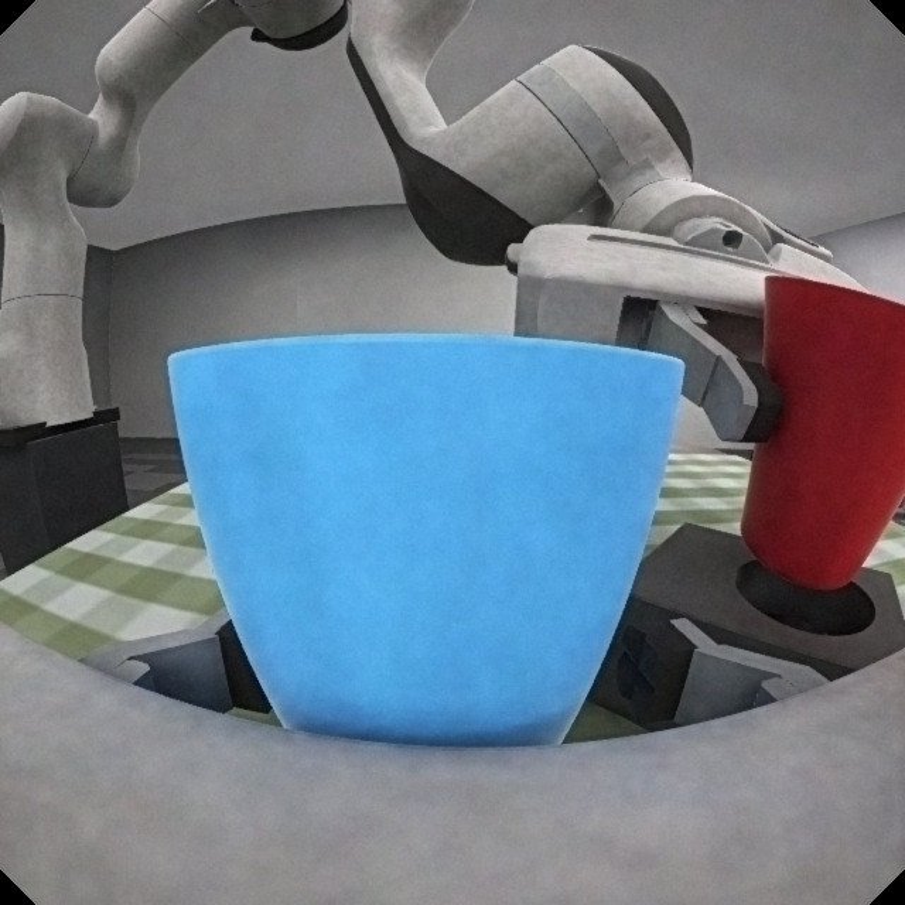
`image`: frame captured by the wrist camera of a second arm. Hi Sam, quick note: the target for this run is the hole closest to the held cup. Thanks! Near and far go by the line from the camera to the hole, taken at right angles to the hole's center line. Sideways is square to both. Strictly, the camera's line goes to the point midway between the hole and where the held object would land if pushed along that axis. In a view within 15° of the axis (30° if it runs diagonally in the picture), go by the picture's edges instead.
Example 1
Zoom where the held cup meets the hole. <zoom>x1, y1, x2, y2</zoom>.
<zoom>375, 250, 905, 780</zoom>
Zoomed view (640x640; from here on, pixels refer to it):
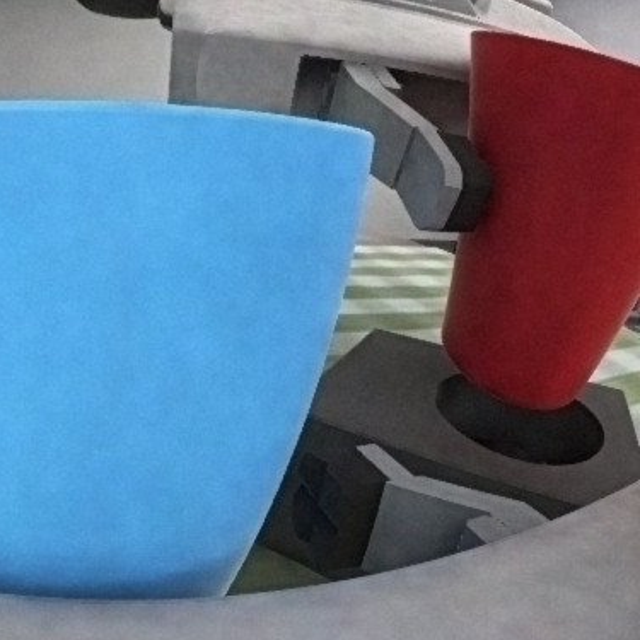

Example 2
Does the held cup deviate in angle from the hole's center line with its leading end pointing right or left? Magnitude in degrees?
left, 9 degrees

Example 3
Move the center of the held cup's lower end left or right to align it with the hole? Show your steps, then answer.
Leading end at (510, 359), hole at (521, 411)
Gap along the axis ≈ 11.1 mm
Pushed straight in, it lands at (500, 394)
Its miss has a component of 25.0 px left
Scale that way ≈ 3.18 px/mm
Offset = 25.0 / 3.18 = 7.9 mm
So: right

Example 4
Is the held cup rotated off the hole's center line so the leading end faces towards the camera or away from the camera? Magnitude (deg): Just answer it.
away, 9 degrees

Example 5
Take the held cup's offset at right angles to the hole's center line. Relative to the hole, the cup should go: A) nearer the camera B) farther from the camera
A

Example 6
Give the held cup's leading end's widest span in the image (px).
150 px

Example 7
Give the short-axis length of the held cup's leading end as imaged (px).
77 px

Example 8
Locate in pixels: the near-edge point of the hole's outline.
(507, 456)

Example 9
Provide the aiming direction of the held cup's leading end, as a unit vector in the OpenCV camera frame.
[-0.01, 0.91, 0.41]

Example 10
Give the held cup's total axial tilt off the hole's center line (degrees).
13 degrees
